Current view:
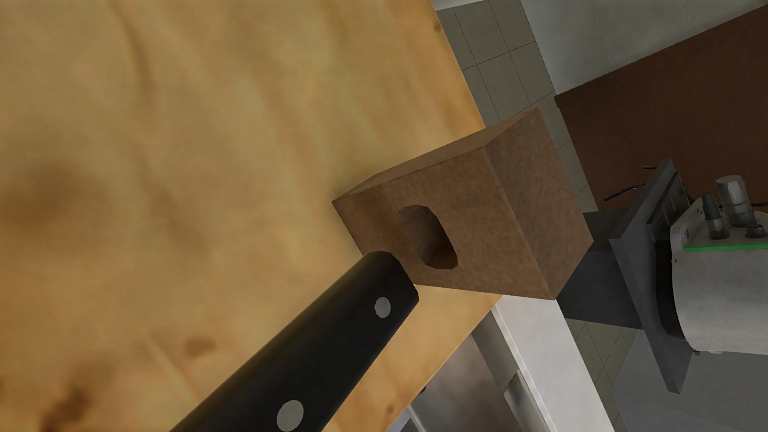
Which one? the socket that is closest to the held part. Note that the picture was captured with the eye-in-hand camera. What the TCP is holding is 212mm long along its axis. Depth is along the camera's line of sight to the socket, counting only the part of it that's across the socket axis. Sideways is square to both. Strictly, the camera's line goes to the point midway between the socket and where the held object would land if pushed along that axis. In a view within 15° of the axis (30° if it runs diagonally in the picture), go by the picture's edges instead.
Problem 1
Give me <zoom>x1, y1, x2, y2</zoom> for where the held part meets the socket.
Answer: <zoom>240, 110, 540, 410</zoom>
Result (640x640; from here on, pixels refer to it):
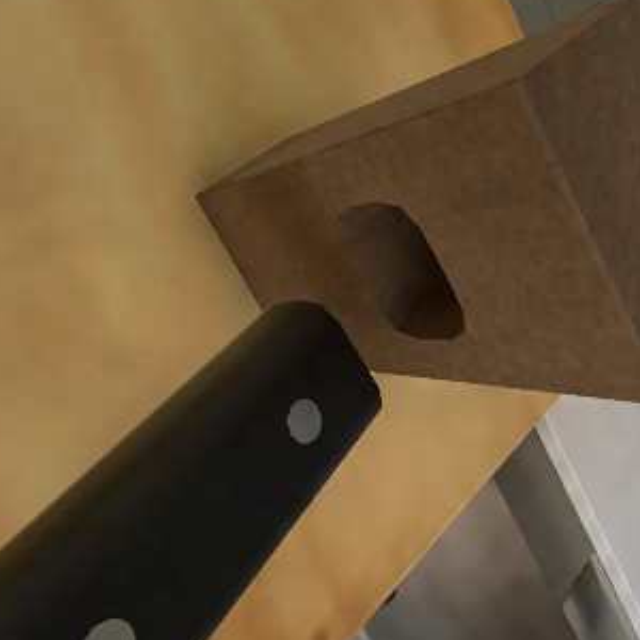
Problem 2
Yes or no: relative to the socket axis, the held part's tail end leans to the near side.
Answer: Yes
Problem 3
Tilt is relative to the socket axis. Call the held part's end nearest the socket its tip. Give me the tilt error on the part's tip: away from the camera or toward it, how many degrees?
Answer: Away from the camera, 12°
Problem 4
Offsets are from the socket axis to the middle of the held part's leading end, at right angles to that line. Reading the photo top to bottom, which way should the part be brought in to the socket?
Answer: Toward the top
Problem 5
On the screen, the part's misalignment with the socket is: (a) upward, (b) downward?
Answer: (b) downward
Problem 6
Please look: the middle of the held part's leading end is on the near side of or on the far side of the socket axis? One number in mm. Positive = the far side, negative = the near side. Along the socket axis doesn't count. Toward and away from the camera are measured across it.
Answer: 16.7
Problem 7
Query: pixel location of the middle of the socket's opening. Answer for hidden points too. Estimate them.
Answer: (398, 273)
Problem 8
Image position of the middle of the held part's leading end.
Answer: (320, 358)
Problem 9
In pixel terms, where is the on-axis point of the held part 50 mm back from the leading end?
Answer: (120, 582)
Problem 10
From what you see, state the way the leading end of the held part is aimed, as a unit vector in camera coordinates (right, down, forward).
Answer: [0.55, -0.47, 0.69]
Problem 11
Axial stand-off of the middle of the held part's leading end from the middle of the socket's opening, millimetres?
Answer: 14.3 mm
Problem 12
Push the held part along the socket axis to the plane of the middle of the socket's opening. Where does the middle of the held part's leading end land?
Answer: (370, 314)
